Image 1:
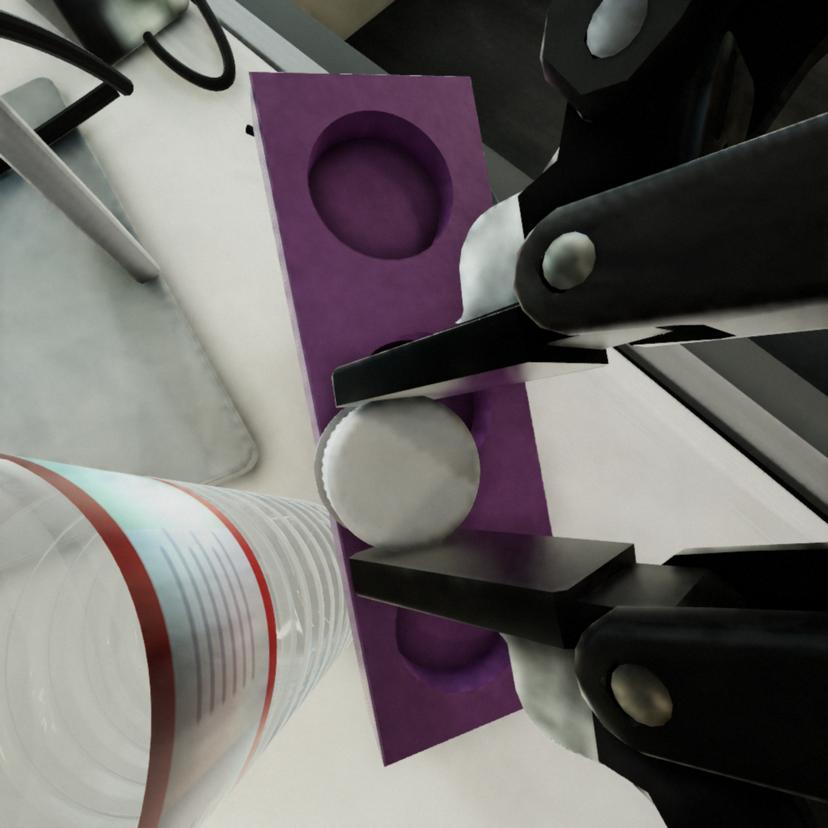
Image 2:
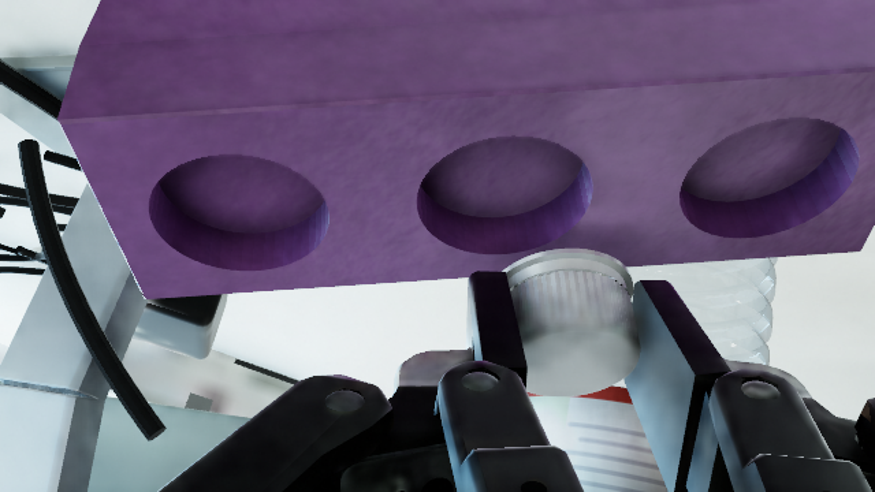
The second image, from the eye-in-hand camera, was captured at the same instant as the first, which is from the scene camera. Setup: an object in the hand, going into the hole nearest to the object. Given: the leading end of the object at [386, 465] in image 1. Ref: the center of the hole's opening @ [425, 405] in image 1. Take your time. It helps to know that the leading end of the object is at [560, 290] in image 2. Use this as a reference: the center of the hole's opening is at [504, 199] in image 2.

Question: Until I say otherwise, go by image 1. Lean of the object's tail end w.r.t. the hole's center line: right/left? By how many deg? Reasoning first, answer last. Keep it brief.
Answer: Leading end at [386, 465]
10 mm back along its center line: [398, 469]
If it were straight, that would be at [399, 470]
The difference has a component of 0.6 px left
At about 5.66 px/mm, that's 0.6 / 5.66 = 0.1 mm
Its tail end leans asin(0.1 / 10) = 1° that way, so its leading end points right
=> left, 1 degree
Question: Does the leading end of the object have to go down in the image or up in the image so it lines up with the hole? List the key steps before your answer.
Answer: Leading end at [386, 465], hole at [425, 405]
Gap along the axis ≈ 11.8 mm
Pushed straight in, it lands at [373, 461]
Its miss has a component of 55.3 px down in the image
Scale that way ≈ 4.54 px/mm
Offset = 55.3 / 4.54 = 12.2 mm
=> up
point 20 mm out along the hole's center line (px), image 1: [458, 401]
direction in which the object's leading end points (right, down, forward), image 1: [-0.27, 0.04, 0.96]
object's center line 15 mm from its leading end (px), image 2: [569, 358]
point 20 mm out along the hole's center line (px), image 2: [516, 285]
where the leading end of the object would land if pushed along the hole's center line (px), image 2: [551, 242]
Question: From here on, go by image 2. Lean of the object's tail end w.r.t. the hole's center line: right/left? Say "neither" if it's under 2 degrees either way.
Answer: neither
